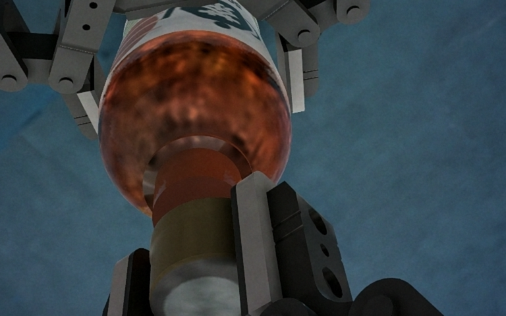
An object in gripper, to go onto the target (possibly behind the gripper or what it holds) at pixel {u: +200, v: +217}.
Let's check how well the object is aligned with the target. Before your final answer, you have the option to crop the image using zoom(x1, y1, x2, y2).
zoom(120, 106, 330, 316)
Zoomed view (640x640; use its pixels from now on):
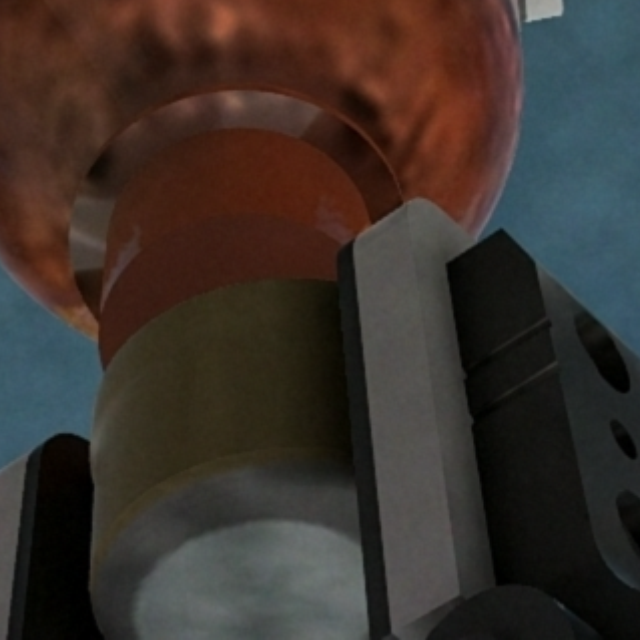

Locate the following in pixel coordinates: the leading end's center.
(289, 420)

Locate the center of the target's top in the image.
(244, 340)

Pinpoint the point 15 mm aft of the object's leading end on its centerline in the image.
(294, 571)

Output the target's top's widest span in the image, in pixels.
289 px

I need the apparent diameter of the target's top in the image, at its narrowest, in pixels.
245 px

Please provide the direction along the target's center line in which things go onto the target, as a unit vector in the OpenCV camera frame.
[-0.10, -0.44, 0.89]

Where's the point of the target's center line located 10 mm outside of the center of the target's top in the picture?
(246, 405)

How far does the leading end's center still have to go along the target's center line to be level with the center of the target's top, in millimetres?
15 mm

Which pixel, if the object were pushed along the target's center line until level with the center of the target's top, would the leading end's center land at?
(281, 321)

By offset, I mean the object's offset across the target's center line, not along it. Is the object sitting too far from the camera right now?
No

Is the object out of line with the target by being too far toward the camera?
Yes

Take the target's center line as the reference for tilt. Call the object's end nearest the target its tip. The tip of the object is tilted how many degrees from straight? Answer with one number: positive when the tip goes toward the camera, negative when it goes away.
+12°

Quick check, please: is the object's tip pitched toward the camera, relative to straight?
Yes

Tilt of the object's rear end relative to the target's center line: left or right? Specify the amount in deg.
left, 2 deg

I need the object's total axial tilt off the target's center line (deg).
12 deg
